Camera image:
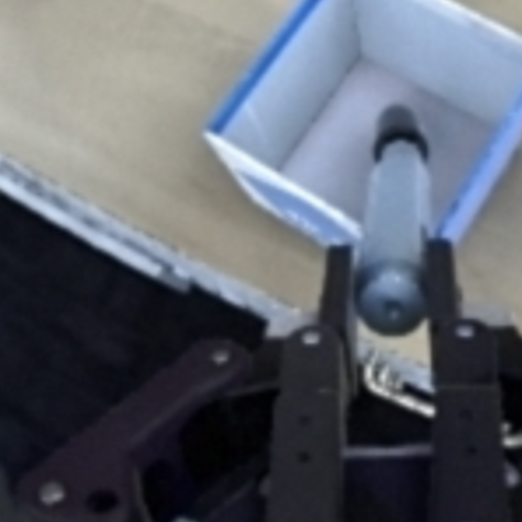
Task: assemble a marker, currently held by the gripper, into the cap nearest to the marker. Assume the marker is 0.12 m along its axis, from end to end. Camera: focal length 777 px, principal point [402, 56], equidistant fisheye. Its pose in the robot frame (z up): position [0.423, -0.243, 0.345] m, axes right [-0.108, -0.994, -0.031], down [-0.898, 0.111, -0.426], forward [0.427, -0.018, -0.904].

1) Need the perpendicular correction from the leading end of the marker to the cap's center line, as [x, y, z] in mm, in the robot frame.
[-0.1, -0.3, -0.1]
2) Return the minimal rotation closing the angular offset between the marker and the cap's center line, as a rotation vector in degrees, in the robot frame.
[3, -2, 2]
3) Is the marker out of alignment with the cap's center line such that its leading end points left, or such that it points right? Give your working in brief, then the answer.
Leading end at [401, 159]
50 mm back along its center line: [397, 208]
If it were straight, that would be at [407, 211]
The difference has a component of 8.8 px left
At about 3.04 px/mm, that's 8.8 / 3.04 = 2.9 mm
Its rear end leans asin(2.9 / 50) = 3° that way, so its leading end points right
Answer: Right
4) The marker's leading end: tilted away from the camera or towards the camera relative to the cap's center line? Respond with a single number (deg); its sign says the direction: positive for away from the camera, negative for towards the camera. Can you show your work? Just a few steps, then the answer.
If it were straight, the marker would be seen about 20° from end-on
It's seen about 19° from end-on
Its rear end leans 20 - 19 = 1° towards the camera, so its leading end points away from the camera
Answer: 1
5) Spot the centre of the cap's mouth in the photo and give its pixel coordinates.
[401, 152]
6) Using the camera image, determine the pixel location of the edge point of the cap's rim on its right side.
[423, 150]
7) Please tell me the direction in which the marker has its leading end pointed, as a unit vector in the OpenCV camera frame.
[0.02, -0.19, 0.98]
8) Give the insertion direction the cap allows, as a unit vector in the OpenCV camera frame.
[-0.04, -0.22, 0.98]
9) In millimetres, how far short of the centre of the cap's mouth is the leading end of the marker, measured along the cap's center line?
Hard to tell from this far: about 0 to 20 mm. A closer look would help.
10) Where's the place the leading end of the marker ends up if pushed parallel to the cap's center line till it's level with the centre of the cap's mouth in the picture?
[400, 152]
